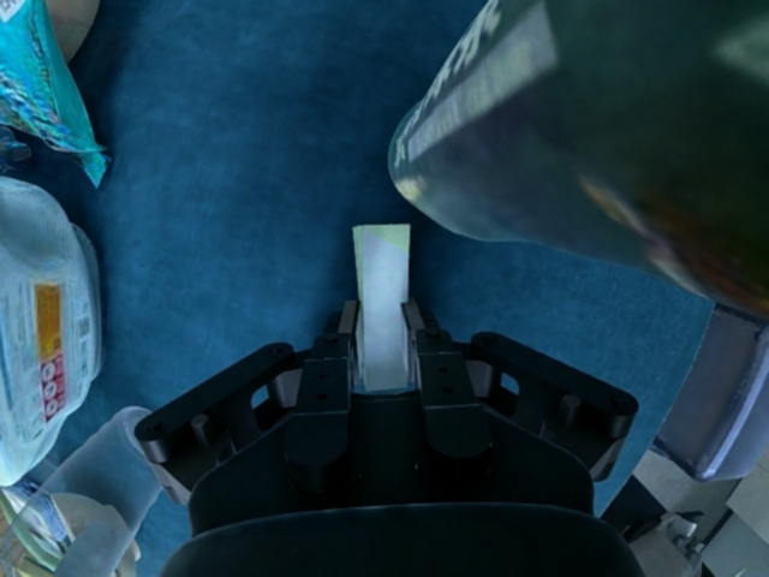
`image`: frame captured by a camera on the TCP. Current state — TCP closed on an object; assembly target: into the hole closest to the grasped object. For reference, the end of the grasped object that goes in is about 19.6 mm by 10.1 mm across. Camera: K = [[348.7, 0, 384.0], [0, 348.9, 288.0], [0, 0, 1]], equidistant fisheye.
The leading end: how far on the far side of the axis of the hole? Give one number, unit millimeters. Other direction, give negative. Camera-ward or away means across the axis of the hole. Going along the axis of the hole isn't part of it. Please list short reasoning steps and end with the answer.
Leading end at [385, 385], hole at [384, 400]
Gap along the axis ≈ 4.0 mm
Pushed straight in, it lands at [385, 392]
Its miss has a component of 7.7 px farther from the camera
Scale that way ≈ 1.05 px/mm
Offset = 7.7 / 1.05 = 7.3 mm
Answer: +7.3
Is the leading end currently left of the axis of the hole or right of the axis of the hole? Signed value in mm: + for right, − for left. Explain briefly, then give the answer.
Leading end at [385, 385], hole at [384, 400]
Gap along the axis ≈ 4.0 mm
Pushed straight in, it lands at [385, 392]
Its miss has a component of 0.9 px right
Scale that way ≈ 2.12 px/mm
Offset = 0.9 / 2.12 = 0.4 mm
Answer: +0.4
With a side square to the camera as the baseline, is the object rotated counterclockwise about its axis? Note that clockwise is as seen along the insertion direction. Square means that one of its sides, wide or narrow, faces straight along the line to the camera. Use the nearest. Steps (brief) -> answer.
Across its leading end, its midline runs from [364, 387] to [405, 383]
Square to the camera, that would run from [364, 385] to [405, 385]
So it's rolled about 8° counterclockwise
Answer: Yes
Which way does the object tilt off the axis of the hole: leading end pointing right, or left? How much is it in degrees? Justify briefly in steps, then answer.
Leading end at [385, 385]
50 mm back along its center line: [383, 282]
If it were straight, that would be at [384, 282]
The difference has a component of 1.1 px left
At about 2.3 px/mm, that's 1.1 / 2.3 = 0.5 mm
Its rear end leans asin(0.5 / 50) = 1° that way, so its leading end points right
Answer: Right, 1°
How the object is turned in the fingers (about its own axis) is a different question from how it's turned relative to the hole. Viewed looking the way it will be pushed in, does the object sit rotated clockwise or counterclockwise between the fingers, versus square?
counterclockwise
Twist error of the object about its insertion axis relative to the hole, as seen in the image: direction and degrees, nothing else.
counterclockwise 5°
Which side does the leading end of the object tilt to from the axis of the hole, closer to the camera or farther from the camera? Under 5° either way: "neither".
neither
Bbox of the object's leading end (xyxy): [363, 379, 407, 391]
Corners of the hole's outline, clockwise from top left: [360, 394], [406, 393], [409, 406], [360, 408]
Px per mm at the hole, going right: 2.2
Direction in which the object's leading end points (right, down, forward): [0.01, 0.98, 0.20]
